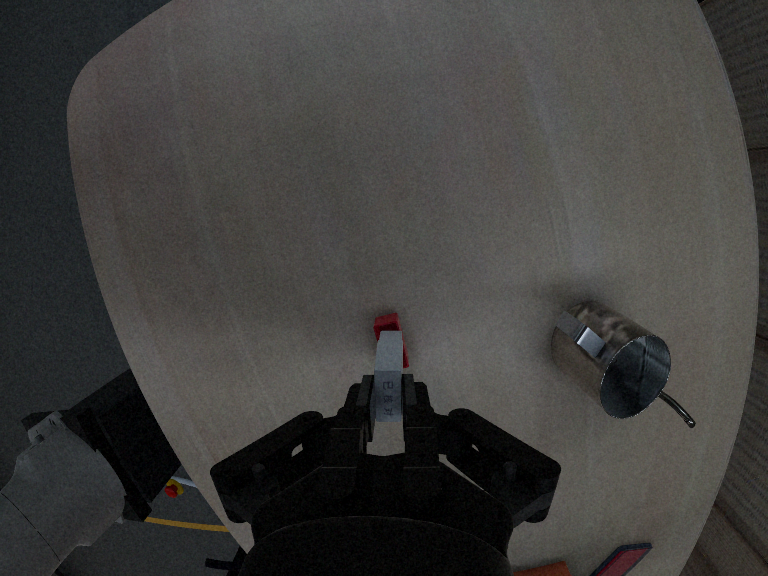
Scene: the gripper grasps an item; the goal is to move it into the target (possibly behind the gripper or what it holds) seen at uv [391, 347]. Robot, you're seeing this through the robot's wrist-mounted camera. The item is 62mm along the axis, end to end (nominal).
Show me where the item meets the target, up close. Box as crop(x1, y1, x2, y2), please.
crop(340, 300, 460, 420)
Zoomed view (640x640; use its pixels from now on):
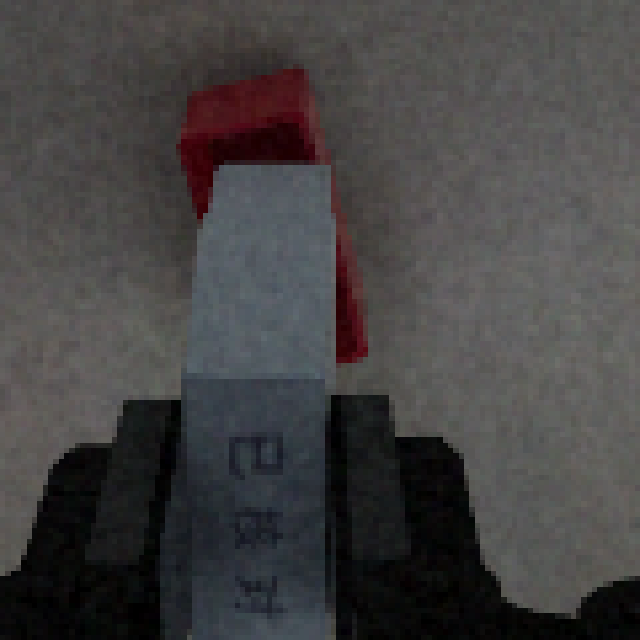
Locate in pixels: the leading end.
(275, 285)
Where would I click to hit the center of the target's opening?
(274, 252)
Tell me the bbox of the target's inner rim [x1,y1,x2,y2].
[183, 118, 361, 378]
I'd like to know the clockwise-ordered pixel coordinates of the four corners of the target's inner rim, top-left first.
(183, 145), (299, 118), (361, 354), (250, 378)
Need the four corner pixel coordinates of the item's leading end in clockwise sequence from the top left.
(215, 164), (330, 163), (332, 400), (222, 400)
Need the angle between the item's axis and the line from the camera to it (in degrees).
23
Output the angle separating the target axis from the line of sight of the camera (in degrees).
22
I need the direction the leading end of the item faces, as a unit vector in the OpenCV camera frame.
[0.05, -0.22, 0.98]
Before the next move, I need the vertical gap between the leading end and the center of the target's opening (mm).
4
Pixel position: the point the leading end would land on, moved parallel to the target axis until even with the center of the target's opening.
(276, 274)
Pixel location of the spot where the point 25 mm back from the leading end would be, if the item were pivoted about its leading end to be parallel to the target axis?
(270, 365)
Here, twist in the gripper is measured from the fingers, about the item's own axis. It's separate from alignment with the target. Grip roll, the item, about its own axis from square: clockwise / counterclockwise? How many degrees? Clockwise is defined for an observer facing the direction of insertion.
1° clockwise
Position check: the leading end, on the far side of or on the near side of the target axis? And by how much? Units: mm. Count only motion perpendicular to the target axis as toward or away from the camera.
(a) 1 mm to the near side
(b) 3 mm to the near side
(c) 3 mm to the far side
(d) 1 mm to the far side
c
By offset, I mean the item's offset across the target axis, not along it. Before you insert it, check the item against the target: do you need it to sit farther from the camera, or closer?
Closer
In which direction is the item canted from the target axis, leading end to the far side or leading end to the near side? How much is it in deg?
0°
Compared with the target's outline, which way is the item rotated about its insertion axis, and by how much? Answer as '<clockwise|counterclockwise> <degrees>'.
clockwise 13
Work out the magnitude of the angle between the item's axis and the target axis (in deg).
0
